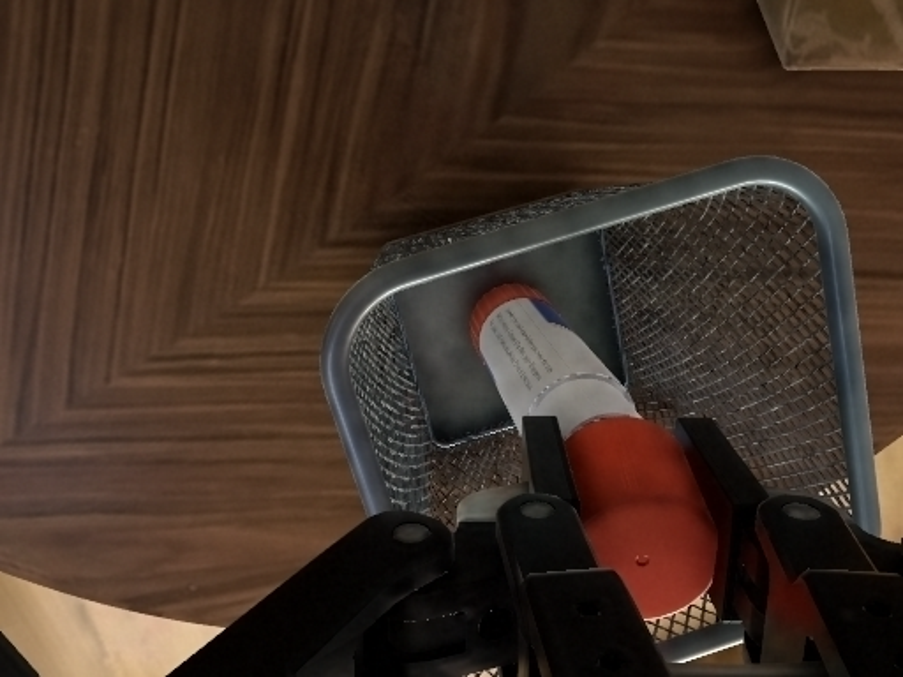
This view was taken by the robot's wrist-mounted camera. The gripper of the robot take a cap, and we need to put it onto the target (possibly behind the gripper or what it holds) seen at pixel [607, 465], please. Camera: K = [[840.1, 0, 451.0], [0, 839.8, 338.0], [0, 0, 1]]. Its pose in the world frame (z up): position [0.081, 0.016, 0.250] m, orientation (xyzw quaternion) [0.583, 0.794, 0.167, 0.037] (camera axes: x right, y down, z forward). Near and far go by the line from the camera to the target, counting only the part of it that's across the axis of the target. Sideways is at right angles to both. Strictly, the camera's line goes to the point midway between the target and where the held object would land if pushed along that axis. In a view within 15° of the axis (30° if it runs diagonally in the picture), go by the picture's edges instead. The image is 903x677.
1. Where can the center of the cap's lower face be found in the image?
[618, 476]
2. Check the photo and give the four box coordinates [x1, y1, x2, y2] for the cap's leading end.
[549, 415, 687, 533]
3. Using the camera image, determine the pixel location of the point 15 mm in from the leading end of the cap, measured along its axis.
[631, 522]
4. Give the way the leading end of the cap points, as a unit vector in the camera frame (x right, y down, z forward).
[0.02, -0.39, 0.92]
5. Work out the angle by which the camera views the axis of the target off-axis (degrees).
32
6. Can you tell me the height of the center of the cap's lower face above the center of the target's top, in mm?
7.8
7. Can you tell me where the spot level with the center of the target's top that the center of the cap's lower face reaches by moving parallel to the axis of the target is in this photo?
[605, 458]
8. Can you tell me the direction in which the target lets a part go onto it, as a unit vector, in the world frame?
[0.00, 0.00, -1.00]
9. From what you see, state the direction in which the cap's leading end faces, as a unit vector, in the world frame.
[-0.14, 0.12, -0.98]
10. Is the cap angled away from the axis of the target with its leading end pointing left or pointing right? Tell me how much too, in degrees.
11° right
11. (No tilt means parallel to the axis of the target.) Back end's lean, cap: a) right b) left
b
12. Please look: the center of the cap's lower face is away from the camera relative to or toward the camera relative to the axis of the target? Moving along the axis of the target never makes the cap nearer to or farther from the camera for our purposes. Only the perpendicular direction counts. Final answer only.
toward
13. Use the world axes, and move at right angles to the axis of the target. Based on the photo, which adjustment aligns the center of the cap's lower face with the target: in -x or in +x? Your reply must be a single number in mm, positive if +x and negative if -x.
1.3
